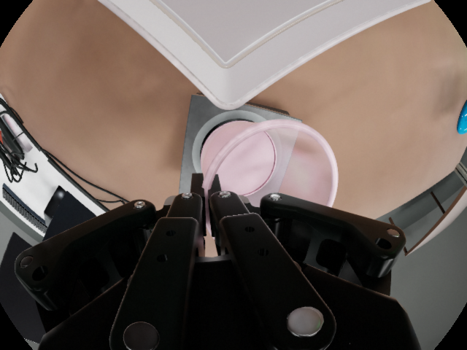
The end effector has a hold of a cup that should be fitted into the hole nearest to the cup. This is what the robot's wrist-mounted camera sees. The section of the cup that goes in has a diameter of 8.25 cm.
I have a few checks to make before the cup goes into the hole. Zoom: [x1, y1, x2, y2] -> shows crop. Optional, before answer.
[160, 80, 320, 240]
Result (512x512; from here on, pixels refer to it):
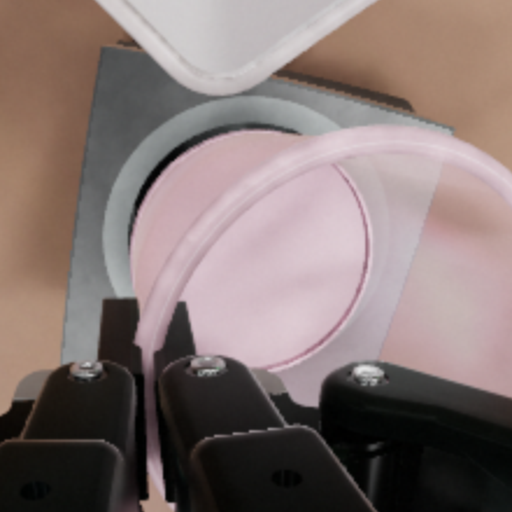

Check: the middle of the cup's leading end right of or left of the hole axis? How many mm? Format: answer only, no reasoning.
1 mm right

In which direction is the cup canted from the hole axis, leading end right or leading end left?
Left

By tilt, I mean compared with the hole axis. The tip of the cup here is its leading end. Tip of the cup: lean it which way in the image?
Right

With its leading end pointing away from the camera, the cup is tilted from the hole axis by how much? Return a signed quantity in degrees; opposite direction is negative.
5

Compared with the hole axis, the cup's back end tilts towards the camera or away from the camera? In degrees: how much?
5° towards

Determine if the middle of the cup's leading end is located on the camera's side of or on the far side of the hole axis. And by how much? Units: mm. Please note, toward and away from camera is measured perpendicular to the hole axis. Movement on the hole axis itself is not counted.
0 mm

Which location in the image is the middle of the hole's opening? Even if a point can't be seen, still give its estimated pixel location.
[249, 244]

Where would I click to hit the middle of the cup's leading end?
[254, 255]

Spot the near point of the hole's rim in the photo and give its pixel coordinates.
[216, 127]

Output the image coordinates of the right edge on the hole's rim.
[365, 213]

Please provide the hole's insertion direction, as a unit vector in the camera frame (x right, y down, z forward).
[-0.07, -0.43, 0.90]

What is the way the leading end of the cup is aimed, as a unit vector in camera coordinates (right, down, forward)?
[-0.22, -0.31, 0.93]

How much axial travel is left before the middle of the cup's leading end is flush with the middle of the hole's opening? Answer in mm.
11 mm

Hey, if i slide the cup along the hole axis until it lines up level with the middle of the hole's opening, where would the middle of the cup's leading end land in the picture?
[251, 245]
